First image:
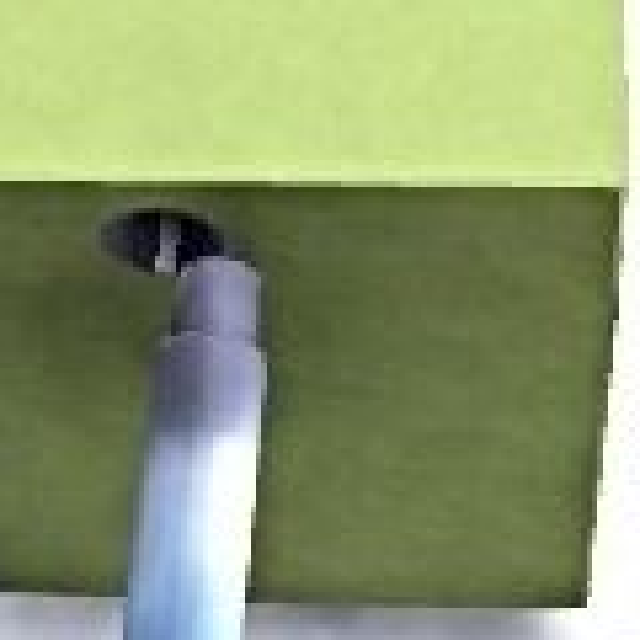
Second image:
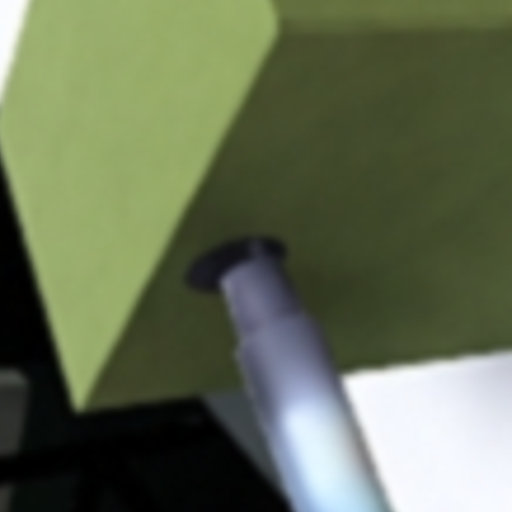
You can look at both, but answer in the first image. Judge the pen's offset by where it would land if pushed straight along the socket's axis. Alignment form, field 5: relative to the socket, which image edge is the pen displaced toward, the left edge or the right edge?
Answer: Right edge

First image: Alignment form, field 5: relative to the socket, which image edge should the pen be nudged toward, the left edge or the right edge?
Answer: Left edge

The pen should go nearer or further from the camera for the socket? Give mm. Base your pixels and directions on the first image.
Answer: Further, 1.8 mm.

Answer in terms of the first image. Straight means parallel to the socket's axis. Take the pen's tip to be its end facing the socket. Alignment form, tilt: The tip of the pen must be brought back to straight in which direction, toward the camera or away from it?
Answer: The tip must be brought back 4° away from the camera.

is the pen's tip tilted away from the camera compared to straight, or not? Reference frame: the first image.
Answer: no
